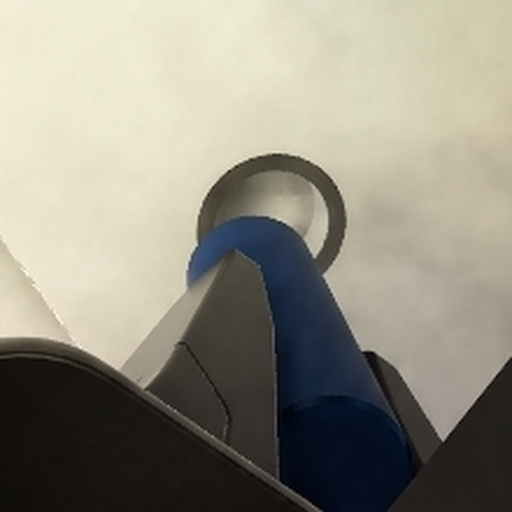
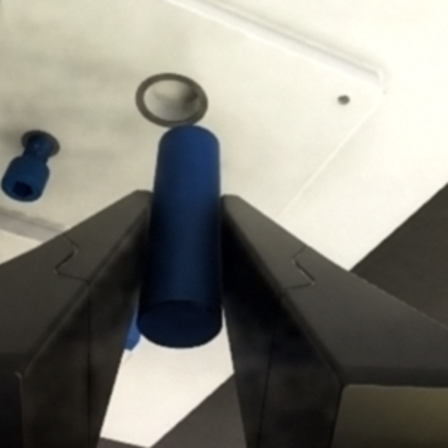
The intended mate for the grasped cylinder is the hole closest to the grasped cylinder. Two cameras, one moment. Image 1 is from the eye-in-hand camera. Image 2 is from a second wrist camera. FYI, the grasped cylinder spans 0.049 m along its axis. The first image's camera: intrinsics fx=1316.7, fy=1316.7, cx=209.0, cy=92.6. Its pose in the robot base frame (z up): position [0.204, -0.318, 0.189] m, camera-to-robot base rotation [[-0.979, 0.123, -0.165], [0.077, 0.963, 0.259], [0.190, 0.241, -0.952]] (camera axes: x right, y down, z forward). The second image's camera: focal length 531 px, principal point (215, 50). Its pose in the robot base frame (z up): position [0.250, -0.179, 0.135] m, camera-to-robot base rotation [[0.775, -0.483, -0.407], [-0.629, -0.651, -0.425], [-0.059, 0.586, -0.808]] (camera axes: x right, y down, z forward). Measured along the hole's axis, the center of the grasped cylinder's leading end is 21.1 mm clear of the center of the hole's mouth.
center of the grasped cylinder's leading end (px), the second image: (189, 146)
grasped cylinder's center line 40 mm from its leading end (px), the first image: (308, 430)
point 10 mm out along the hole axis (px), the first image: (289, 252)
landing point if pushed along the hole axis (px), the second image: (196, 95)
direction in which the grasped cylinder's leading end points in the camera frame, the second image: [0.00, -0.55, 0.84]
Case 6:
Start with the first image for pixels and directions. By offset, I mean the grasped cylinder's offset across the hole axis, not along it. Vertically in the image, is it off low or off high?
High
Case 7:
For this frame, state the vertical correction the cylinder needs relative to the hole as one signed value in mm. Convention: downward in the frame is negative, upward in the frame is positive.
-1.7 mm
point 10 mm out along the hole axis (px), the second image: (167, 125)
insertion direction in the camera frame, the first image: [-0.19, -0.24, 0.95]
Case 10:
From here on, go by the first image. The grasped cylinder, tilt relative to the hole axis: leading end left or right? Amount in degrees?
right, 4.5 degrees
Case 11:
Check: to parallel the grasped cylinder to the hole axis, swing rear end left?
no
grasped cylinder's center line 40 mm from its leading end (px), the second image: (181, 283)
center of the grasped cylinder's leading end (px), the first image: (250, 275)
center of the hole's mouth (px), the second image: (171, 102)
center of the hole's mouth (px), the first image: (272, 227)
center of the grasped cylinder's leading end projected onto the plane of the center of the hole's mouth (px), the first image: (217, 219)
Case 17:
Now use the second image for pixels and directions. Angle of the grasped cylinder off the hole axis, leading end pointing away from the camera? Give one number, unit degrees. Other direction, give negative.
3.3
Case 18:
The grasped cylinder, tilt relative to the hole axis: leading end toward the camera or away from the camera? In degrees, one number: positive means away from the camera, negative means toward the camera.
3.3
